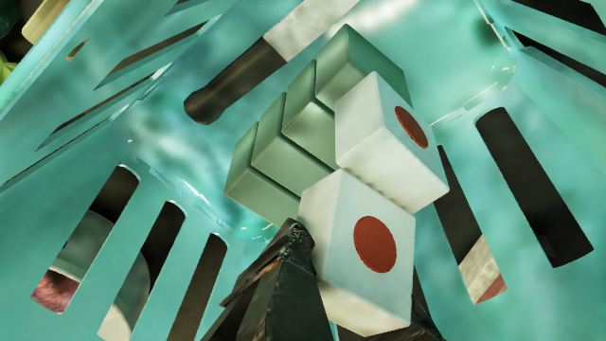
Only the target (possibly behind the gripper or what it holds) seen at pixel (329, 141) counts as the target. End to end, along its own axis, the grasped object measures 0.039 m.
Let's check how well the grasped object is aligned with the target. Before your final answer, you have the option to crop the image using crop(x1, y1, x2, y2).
crop(190, 30, 480, 320)
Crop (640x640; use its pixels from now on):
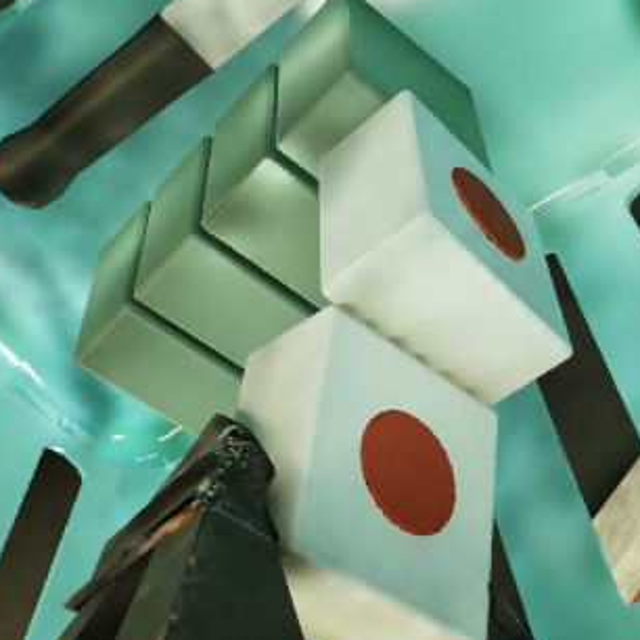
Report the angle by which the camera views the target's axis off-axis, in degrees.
33.9
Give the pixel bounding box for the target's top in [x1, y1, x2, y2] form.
[197, 154, 415, 328]
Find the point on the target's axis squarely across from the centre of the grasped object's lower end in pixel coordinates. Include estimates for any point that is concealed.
(308, 384)
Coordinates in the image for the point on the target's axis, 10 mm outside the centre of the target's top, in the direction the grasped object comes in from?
(307, 278)
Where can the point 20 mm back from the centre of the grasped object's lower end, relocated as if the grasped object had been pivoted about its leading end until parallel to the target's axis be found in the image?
(381, 475)
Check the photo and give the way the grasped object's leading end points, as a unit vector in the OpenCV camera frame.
[0.18, -0.78, 0.60]
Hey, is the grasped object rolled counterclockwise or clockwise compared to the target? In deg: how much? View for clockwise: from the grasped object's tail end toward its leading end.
0.5° clockwise
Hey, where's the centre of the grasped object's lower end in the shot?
(373, 381)
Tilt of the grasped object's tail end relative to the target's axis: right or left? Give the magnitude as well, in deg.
9.3° left
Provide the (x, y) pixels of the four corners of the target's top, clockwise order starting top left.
(266, 154), (415, 265), (343, 328), (197, 227)
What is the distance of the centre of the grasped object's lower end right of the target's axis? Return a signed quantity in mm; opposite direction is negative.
+10.1
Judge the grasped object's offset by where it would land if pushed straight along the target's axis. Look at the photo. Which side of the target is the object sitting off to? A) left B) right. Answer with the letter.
B
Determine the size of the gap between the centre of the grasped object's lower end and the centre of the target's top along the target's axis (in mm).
38.6
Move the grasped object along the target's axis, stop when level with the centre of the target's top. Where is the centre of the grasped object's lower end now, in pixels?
(362, 243)
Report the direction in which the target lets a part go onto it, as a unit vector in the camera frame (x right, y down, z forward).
[0.04, -0.60, 0.80]
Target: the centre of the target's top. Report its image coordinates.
(307, 246)
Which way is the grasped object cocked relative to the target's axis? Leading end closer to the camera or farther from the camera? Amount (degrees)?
14.0° closer
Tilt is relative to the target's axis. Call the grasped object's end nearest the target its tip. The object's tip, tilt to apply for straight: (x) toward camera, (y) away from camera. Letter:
y
